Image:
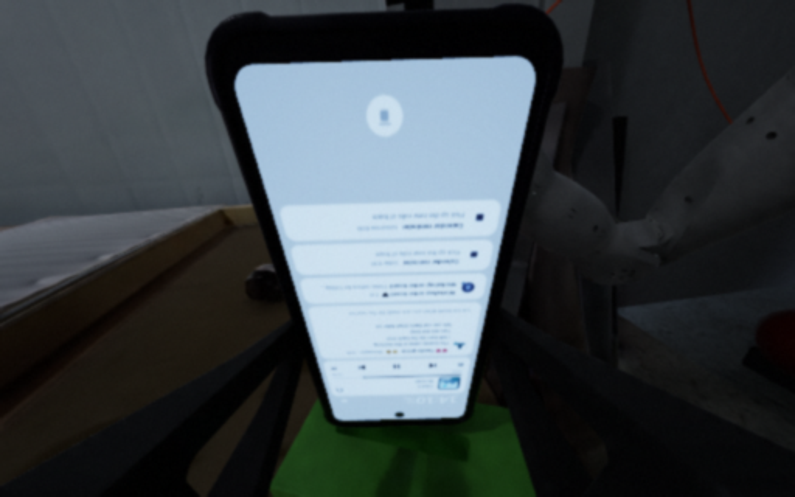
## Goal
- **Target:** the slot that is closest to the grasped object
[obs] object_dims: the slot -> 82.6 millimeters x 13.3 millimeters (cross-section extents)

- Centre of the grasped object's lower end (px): (399, 417)
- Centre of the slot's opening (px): (400, 434)
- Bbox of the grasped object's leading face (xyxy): [339, 405, 460, 430]
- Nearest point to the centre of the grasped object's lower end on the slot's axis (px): (399, 414)
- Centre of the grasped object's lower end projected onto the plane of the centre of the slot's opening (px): (401, 437)
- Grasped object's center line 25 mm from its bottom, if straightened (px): (397, 386)
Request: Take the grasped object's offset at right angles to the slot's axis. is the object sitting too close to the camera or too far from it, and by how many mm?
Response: too close to the camera, 1.7 mm
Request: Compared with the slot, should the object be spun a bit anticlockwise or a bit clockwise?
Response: clockwise
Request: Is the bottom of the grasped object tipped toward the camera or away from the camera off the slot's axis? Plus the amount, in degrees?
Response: Away, 8°
